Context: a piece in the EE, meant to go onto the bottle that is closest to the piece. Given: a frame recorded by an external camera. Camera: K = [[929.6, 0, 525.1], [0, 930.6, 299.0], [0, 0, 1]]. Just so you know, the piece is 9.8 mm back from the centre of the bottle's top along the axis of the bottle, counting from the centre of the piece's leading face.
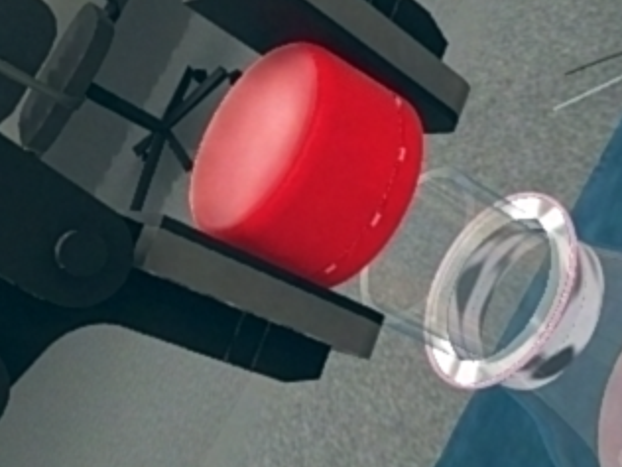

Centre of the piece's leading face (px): (348, 190)
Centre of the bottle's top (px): (414, 243)
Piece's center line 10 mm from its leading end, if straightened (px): (290, 158)
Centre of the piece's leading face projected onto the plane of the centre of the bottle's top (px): (400, 219)
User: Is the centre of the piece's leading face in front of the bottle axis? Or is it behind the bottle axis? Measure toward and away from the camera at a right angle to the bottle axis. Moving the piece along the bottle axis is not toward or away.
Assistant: Behind
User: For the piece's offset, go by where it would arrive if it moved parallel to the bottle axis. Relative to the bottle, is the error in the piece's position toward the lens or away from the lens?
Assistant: Away from the lens
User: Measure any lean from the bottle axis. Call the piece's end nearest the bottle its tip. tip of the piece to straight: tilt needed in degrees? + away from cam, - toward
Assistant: -5°
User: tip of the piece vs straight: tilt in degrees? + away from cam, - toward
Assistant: +5°
